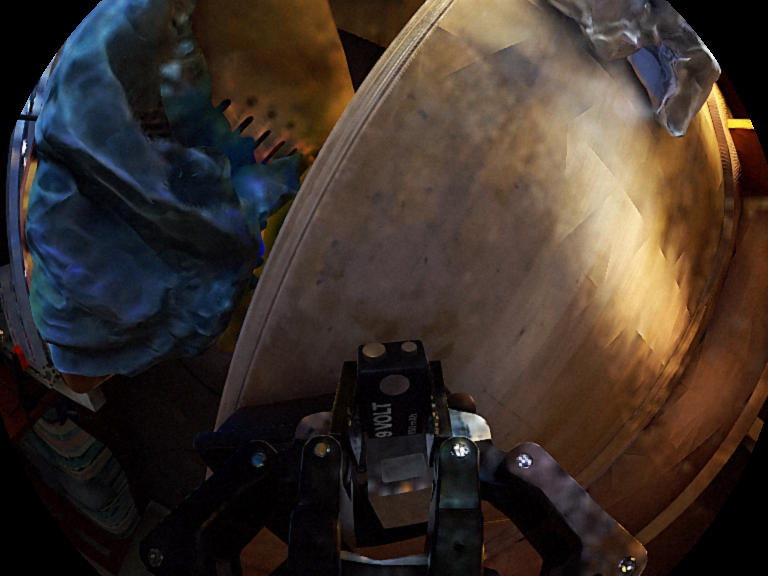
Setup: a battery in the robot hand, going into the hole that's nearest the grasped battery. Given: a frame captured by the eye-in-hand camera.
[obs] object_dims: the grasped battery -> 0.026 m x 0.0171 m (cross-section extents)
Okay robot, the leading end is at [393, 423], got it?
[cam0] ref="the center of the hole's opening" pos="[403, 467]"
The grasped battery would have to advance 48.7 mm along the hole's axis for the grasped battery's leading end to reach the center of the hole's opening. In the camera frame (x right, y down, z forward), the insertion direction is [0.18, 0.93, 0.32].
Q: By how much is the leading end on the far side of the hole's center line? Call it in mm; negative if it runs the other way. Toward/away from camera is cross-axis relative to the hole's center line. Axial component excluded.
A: -6.7
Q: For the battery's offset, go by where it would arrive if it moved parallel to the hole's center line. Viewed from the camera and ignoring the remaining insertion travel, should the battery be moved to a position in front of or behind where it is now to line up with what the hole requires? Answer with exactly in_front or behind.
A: behind
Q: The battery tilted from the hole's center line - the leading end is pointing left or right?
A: left
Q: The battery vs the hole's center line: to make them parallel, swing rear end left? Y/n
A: yes
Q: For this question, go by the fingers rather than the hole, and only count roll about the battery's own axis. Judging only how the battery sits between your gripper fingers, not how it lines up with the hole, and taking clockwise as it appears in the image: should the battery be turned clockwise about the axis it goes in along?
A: Yes
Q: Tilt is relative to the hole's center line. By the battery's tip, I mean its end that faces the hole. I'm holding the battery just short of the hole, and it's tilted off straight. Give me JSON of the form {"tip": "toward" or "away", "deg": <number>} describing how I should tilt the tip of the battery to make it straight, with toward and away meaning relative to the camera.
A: {"tip": "toward", "deg": 9}
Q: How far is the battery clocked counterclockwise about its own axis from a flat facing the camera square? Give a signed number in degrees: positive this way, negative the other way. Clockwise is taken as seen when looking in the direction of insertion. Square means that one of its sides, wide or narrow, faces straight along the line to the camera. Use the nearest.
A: 5
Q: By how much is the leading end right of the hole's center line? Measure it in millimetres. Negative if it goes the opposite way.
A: 0.7
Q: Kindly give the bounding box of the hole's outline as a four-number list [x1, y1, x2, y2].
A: [380, 452, 428, 483]
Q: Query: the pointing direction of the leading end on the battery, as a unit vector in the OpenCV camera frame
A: [0.04, 0.89, 0.45]
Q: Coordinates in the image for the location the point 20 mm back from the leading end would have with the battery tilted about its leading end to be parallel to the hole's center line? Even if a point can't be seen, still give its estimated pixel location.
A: [386, 393]
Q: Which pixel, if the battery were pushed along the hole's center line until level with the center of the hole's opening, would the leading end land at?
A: [406, 475]
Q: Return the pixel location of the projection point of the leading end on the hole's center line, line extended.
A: [390, 414]
